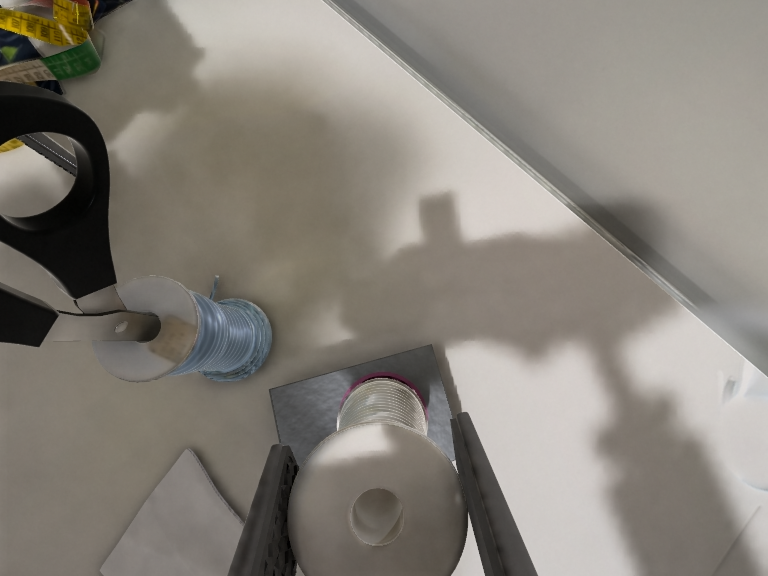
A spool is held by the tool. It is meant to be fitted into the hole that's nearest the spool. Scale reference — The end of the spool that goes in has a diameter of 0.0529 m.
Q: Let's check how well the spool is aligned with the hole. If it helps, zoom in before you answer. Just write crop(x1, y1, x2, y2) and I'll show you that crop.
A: crop(290, 330, 500, 540)
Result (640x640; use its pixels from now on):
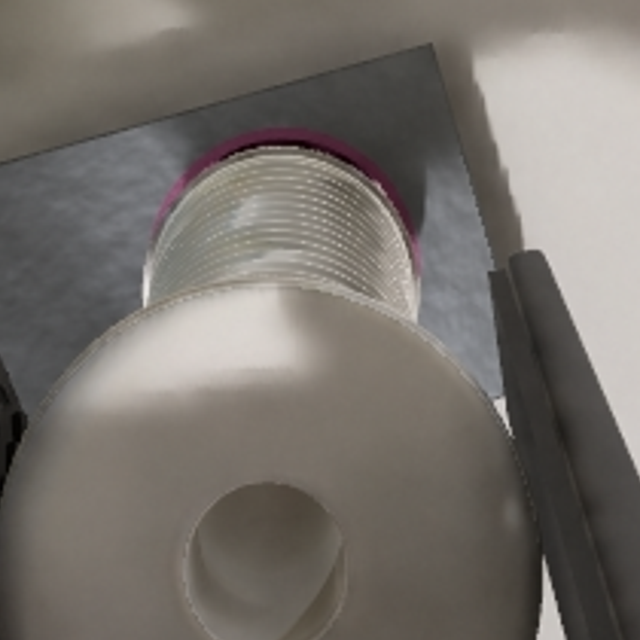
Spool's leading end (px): (281, 287)
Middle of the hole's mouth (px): (283, 267)
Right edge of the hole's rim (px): (409, 267)
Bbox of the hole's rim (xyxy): [158, 139, 408, 402]
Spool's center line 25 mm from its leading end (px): (279, 325)
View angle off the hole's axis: 9°
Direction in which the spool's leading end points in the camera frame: [0.01, 0.12, 0.99]

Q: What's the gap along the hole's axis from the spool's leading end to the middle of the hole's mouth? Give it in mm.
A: Can't tell exactly from nearly end-on: roughly 17 to 43 mm. A look from the side would help.
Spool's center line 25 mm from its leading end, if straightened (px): (280, 312)
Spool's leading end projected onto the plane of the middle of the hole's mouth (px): (281, 265)

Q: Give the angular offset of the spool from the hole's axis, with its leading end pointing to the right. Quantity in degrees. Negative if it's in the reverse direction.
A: 1

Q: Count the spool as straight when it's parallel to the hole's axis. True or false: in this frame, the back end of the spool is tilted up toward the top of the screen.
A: False

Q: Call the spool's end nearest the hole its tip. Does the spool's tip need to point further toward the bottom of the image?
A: Yes

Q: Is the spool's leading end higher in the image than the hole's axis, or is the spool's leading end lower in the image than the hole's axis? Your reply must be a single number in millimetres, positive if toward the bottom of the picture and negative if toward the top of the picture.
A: -0.6
